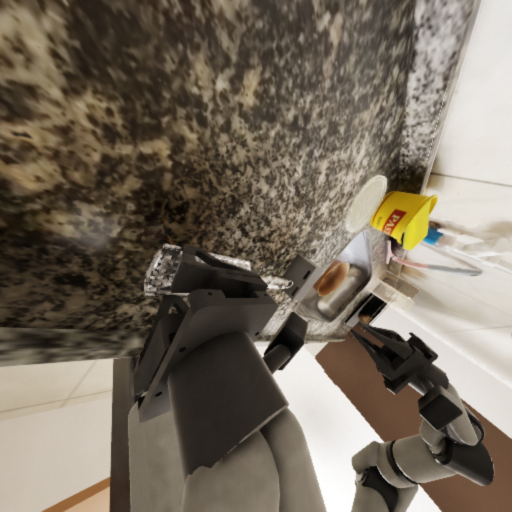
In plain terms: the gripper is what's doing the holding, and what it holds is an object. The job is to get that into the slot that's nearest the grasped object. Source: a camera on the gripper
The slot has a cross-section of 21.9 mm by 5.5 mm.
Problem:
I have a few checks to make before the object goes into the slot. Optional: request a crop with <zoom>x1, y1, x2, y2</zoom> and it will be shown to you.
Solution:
<zoom>250, 230, 350, 330</zoom>
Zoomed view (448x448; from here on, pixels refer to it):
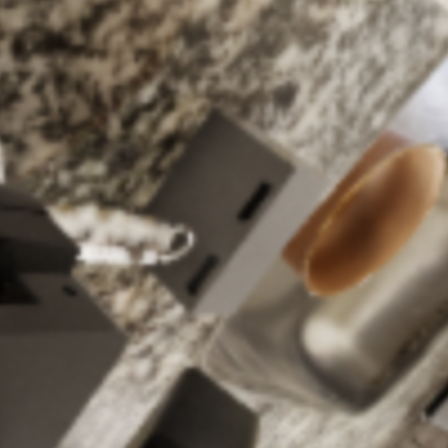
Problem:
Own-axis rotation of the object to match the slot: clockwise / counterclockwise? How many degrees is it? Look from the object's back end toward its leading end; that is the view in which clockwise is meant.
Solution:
Can't tell exactly from this view: probably between 8.0° clockwise and 20.0° counterclockwise. A closer look or another angle would help.
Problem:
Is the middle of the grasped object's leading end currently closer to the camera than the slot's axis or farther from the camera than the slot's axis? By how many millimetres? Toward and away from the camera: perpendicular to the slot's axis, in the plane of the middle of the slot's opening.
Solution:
Hard to tell from this view: somewhere between 6.0 mm closer and 4.0 mm farther. A closer look or another angle would help.
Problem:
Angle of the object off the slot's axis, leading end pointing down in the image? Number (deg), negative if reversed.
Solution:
-1.2
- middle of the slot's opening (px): (202, 274)
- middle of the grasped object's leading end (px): (189, 245)
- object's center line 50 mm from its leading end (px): (117, 237)
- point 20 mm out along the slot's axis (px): (178, 272)
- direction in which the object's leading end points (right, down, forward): [0.71, 0.18, 0.68]
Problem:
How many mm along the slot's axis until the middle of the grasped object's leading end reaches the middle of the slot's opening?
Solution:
Unclear from this far: probably 0 to 19 mm. A closer look would settle it.
